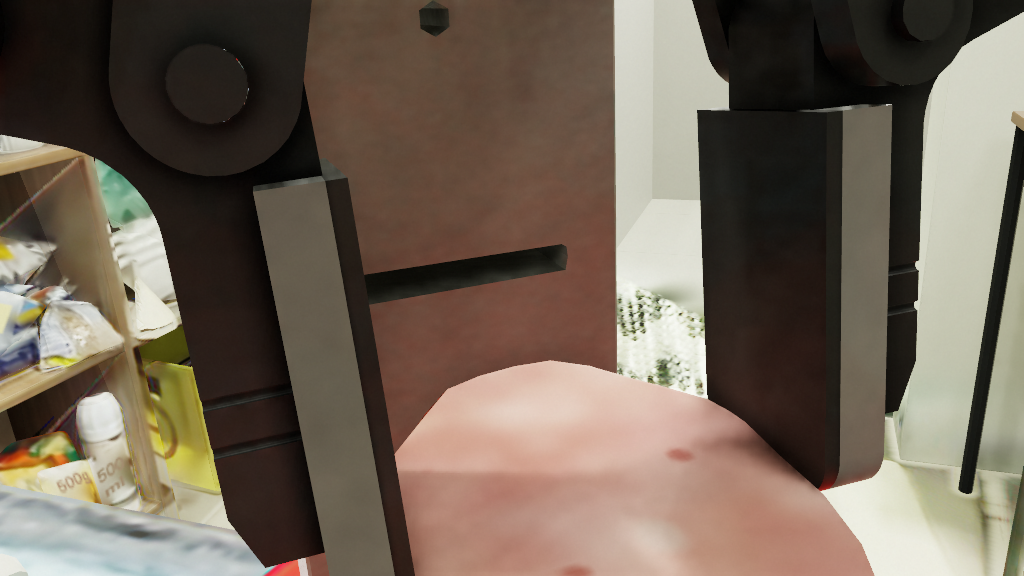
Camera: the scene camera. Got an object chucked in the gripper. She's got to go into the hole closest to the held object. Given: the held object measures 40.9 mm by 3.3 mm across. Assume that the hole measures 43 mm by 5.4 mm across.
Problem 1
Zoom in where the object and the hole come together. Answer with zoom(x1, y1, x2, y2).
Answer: zoom(130, 16, 690, 576)
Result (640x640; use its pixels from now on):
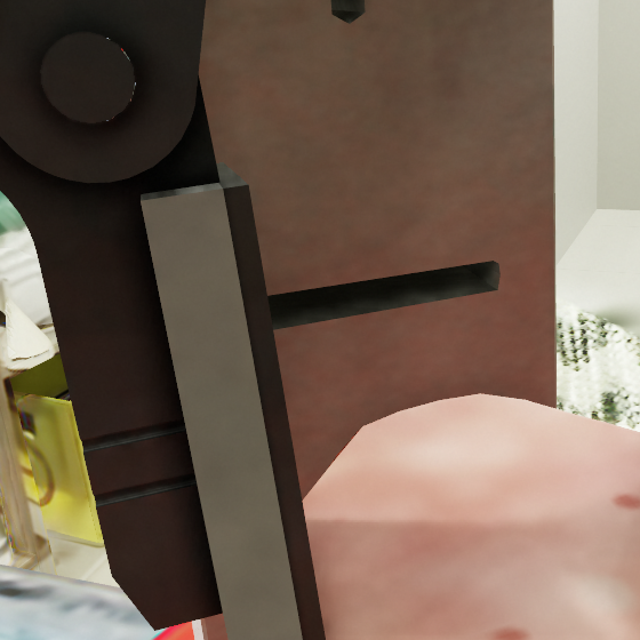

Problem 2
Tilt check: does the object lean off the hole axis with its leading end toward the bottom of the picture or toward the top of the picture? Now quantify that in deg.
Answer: Up, 1°

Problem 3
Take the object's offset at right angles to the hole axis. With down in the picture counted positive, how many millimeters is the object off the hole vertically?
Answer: 2.3 mm

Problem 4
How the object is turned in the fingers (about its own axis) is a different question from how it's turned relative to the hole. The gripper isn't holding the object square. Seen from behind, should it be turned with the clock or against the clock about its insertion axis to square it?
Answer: It should be turned with the clock.

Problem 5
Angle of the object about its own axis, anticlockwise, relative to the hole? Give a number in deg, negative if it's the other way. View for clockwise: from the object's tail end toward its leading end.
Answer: 3

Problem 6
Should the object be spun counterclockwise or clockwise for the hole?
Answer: Clockwise
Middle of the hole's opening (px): (371, 295)
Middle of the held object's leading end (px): (416, 413)
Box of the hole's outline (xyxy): [229, 261, 500, 335]
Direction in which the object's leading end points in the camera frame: [-0.36, -0.32, 0.88]
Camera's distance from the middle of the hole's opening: 14.2 cm
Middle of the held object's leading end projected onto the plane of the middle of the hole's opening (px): (332, 314)
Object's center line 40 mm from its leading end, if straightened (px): (592, 619)
